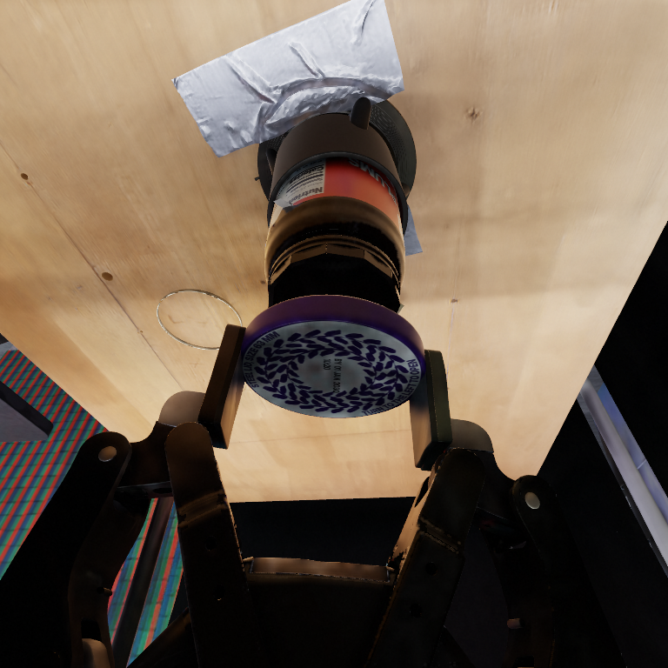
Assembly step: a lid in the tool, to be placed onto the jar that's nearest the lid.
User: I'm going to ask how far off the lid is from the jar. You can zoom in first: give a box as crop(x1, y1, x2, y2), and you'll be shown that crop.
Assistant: crop(160, 120, 540, 500)
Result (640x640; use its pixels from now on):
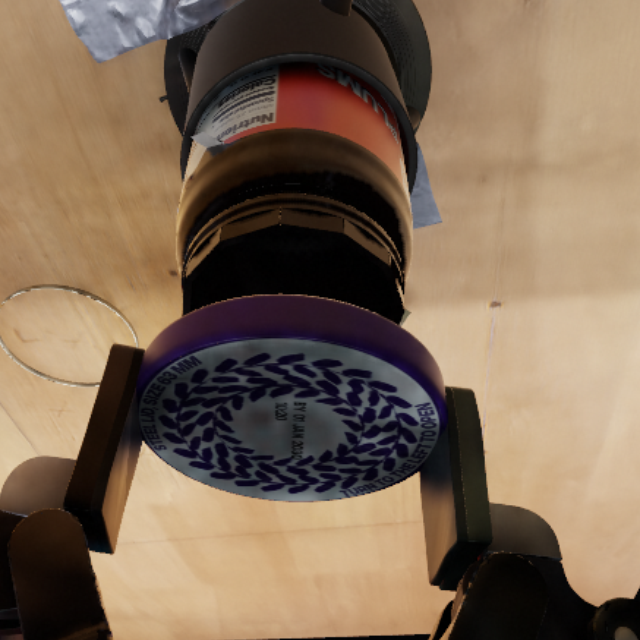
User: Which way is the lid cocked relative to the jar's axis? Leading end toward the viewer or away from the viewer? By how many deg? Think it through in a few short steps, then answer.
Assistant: If it were straight, the lid would be seen about 50° from end-on
It's seen about 56° from end-on
Its rear end leans 56 - 50 = 6° away from the viewer, so its leading end points toward the viewer
Answer: Toward, 6 deg
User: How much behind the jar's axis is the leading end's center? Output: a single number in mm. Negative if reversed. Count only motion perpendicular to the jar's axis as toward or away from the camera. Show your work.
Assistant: Leading end at (290, 395), jar at (292, 316)
Gap along the axis ≈ 35.8 mm
Pushed straight on, it lands at (294, 287)
Its miss has a component of 28.4 px toward the viewer
Scale that way ≈ 2.85 px/mm
Offset = 28.4 / 2.85 = 10.0 mm
Answer: -10.0
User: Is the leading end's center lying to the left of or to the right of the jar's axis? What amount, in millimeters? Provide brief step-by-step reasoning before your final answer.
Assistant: Leading end at (290, 395), jar at (292, 316)
Gap along the axis ≈ 35.8 mm
Pushed straight on, it lands at (294, 287)
Its miss has a component of 1.0 px to the right
Scale that way ≈ 3.83 px/mm
Offset = 1.0 / 3.83 = 0.3 mm
Answer: Right, 0.3 mm
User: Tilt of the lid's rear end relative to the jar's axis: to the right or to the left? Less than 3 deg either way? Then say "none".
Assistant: none
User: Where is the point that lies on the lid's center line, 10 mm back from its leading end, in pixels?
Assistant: (288, 434)
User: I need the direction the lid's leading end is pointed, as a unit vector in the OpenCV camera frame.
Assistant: [0.06, -0.79, 0.60]
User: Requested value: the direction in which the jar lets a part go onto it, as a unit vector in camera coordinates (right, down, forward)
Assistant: [0.02, -0.73, 0.68]
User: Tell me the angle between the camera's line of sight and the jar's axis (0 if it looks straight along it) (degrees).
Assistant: 43 deg
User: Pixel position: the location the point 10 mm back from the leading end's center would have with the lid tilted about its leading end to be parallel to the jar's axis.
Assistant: (289, 431)
